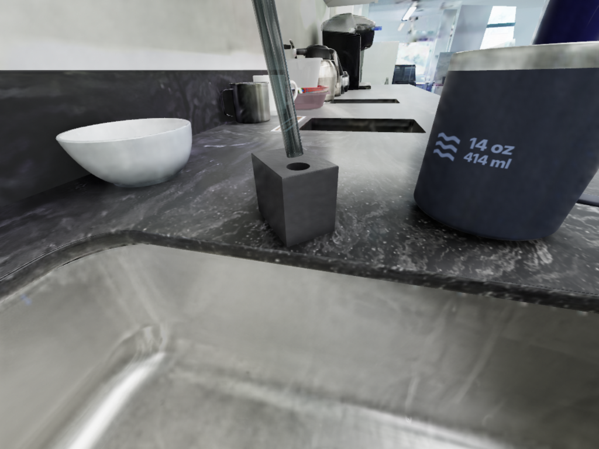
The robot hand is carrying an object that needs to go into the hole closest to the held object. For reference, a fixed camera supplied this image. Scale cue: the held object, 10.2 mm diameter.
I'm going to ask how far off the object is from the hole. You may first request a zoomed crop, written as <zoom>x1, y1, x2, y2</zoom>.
<zoom>250, 80, 350, 180</zoom>
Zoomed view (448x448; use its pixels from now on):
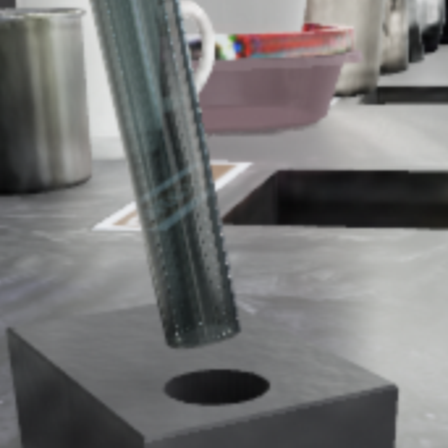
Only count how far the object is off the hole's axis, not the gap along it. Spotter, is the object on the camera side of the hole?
No
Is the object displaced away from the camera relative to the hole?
Yes
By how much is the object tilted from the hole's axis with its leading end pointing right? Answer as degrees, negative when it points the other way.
10
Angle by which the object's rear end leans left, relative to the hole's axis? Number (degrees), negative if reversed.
10
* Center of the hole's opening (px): [216, 386]
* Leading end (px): [204, 336]
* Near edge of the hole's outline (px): [217, 405]
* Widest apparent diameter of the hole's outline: 106 px
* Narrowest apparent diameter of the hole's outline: 36 px
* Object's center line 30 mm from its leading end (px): [152, 86]
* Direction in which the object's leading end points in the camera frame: [0.20, 0.84, 0.51]
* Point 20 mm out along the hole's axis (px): [211, 229]
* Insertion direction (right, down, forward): [0.03, 0.84, 0.55]
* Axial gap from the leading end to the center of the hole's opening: 6.1 mm
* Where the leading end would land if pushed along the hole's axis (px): [205, 381]
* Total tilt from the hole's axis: 10°
